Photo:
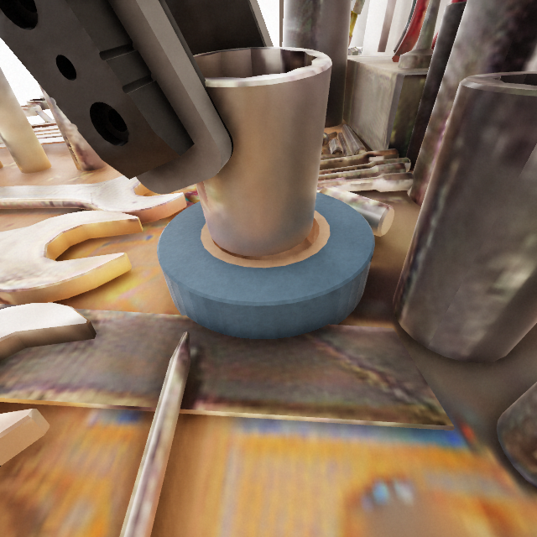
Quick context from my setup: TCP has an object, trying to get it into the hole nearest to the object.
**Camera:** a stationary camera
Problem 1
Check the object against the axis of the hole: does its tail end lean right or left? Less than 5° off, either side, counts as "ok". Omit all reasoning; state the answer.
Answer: ok

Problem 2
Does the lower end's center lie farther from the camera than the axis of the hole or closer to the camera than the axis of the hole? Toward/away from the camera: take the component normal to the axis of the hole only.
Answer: closer

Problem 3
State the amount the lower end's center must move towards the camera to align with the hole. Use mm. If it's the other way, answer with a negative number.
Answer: -2

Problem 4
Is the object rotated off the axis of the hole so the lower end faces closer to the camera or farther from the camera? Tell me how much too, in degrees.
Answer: farther, 7.2°

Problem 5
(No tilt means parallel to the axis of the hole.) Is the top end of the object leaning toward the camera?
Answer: Yes
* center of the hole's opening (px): (265, 227)
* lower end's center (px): (260, 220)
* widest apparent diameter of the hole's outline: 109 px
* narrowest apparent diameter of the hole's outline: 57 px
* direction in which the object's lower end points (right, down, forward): [0.04, 0.69, 0.72]
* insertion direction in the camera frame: [0.03, 0.78, 0.63]
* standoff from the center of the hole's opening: 4 mm
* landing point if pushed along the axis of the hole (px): (261, 231)
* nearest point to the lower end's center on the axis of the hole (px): (264, 216)
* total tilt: 7.2°
